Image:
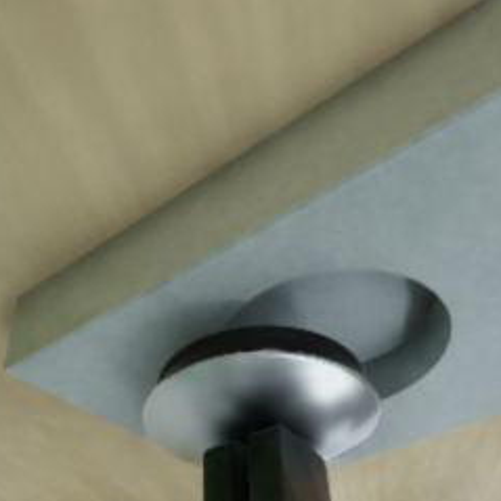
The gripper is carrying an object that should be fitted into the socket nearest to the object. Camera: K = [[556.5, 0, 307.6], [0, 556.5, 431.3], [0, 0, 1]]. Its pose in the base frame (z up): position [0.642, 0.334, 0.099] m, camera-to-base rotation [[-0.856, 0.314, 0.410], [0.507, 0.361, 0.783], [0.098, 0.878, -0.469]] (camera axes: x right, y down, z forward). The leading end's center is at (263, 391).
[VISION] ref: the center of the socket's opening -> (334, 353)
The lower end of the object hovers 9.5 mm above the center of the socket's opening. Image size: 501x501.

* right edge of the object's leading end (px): (365, 381)
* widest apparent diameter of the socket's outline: 236 px
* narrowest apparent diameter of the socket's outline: 140 px
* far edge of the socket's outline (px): (335, 410)
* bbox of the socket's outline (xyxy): [218, 268, 451, 411]
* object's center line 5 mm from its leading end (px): (264, 410)
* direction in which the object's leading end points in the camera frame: [-0.08, -0.87, 0.48]
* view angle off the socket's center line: 54 degrees
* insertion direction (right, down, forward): [-0.10, -0.88, 0.47]
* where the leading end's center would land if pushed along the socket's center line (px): (260, 356)
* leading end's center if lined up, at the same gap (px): (339, 387)
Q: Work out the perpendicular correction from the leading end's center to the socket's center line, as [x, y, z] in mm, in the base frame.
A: [-14.4, 9.6, 0.0]
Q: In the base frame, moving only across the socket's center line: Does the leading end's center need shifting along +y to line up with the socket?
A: yes
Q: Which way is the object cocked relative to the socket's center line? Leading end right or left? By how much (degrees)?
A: right, 1 degree
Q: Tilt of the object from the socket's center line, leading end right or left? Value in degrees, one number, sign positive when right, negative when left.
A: 1
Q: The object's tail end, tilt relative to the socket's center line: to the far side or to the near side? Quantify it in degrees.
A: near side, 1 degree
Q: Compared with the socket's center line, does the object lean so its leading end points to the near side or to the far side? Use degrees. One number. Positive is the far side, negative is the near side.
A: 1
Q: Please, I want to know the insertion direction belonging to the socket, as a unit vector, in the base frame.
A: [0.00, 0.00, -1.00]
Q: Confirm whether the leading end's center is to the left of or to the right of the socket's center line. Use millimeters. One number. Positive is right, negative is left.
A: -17.3
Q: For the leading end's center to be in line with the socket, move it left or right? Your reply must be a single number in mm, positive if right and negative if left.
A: 17.3
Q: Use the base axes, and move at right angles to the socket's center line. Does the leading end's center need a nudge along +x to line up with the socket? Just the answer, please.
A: no
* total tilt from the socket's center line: 1 degree
